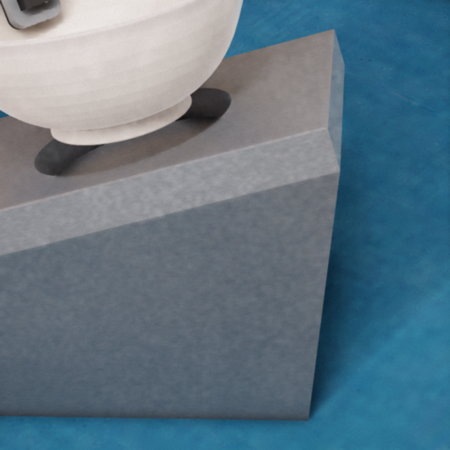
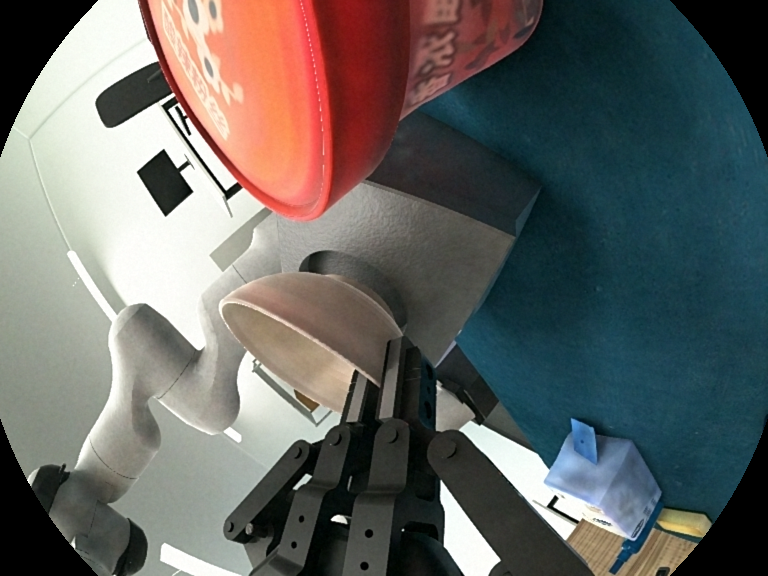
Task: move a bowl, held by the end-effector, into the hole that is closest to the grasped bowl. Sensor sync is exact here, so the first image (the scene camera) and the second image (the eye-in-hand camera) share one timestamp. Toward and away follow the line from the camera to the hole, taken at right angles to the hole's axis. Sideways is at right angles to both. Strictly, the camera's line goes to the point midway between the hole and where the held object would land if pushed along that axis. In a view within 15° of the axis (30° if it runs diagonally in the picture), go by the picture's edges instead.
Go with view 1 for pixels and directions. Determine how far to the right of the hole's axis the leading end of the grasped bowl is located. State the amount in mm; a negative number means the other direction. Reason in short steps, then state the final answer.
Leading end at (122, 116), hole at (133, 130)
Gap along the axis ≈ 4.9 mm
Pushed straight in, it lands at (125, 127)
Its miss has a component of 6.1 px to the left
Scale that way ≈ 2.57 px/mm
Offset = 6.1 / 2.57 = 2.4 mm
Answer: -2.4
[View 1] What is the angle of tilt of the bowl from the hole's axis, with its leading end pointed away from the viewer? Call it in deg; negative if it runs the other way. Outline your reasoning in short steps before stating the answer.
If it were straight, the bowl would be seen about 74° from end-on
It's seen about 71° from end-on
Its tail end leans 74 - 71 = 3° toward the viewer, so its leading end points away from the viewer
Answer: 3
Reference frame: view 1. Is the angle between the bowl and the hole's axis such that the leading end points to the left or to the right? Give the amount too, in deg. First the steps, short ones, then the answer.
Leading end at (122, 116)
30 mm back along its center line: (104, 43)
If it were straight, that would be at (97, 44)
The difference has a component of 7.5 px to the right
At about 2.62 px/mm, that's 7.5 / 2.62 = 2.9 mm
Its tail end leans asin(2.9 / 30) = 6° that way, so its leading end points to the left
Answer: 6° left
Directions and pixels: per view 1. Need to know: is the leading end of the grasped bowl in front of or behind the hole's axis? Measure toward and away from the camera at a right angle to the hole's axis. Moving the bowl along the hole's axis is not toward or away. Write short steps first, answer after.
View 1: leading end at (122, 116), hole at (133, 130)
View 2: leading end at (354, 308), hole at (349, 303)
Let g be the gap along the axis, d the offset away from view 1's camera, and s the offset to the right in view 1
s ≈ -2.4 mm
In view 1 it looks 6.4 mm out along the axis: 0.96 g + 0.28 d = 6.4
In view 2 it looks 4.0 mm across the axis (right is positive): 0.86 d + 0.52 s = 4.0
Solving: g = 4.9 mm, d = 6.1 mm
Answer: behind
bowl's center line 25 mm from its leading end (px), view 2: (334, 339)
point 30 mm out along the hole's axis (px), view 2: (327, 337)
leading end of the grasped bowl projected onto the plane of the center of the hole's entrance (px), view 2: (357, 302)
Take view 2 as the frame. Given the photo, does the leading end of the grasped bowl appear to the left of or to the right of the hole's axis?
right
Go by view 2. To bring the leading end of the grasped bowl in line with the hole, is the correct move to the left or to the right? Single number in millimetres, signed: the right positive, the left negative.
-4.0
